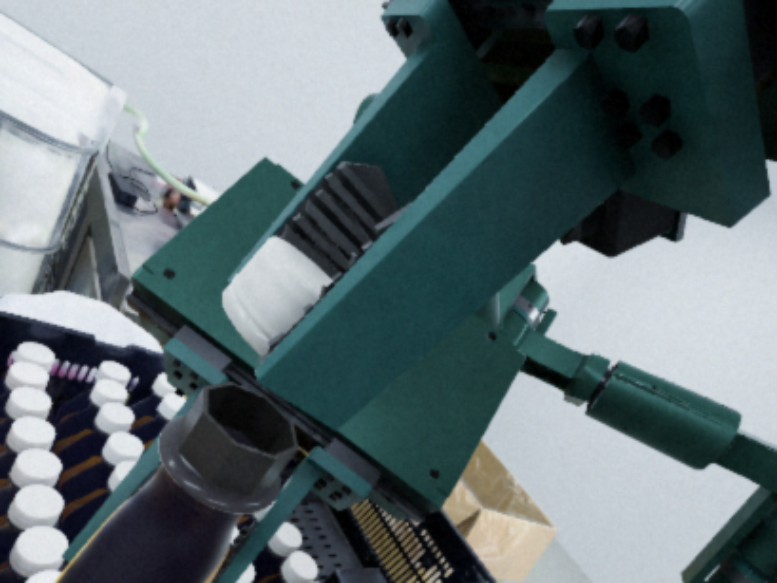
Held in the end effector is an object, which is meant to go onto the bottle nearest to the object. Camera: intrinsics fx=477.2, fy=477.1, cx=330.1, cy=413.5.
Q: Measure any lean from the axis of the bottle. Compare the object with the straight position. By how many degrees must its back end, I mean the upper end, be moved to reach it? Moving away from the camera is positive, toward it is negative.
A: -4.2°
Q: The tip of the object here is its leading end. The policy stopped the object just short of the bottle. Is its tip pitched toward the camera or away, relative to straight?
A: Its tip is pitched toward the camera.
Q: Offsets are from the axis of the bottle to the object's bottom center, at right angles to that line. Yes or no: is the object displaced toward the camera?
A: Yes
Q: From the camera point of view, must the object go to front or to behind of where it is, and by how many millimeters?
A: To behind, 2.2 mm
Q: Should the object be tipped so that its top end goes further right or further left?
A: left
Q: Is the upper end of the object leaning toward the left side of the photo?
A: No
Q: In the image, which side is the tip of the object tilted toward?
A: Left
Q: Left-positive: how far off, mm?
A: 5.0 mm
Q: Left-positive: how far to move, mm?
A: -5.0 mm
